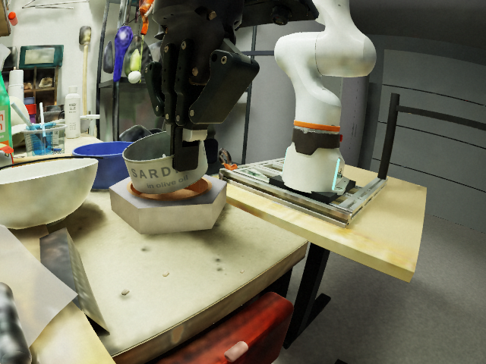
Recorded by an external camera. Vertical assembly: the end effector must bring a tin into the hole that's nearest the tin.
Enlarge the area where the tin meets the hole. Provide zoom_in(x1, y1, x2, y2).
zoom_in(80, 90, 250, 260)
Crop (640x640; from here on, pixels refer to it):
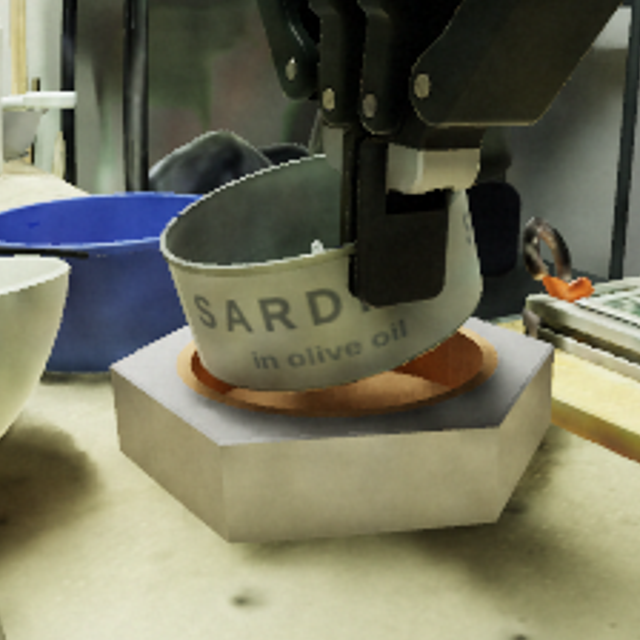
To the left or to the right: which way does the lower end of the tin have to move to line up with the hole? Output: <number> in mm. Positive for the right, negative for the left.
-0.9
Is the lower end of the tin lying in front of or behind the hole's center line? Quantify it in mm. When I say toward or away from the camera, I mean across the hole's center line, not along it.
Unclear from this view: probably between 6.0 mm in front and 5.0 mm behind. A closer look or another angle would help.
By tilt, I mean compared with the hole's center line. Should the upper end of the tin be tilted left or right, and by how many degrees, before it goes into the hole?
Right, 12.8 degrees
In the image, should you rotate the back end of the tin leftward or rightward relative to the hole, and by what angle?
Rightward, 12.8°
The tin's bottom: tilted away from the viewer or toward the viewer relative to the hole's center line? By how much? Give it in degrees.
8.7 degrees away
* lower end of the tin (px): [339, 315]
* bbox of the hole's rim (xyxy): [190, 311, 483, 410]
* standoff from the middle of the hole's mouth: 11.0 mm
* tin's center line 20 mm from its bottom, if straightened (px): [339, 244]
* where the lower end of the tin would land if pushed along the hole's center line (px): [340, 353]
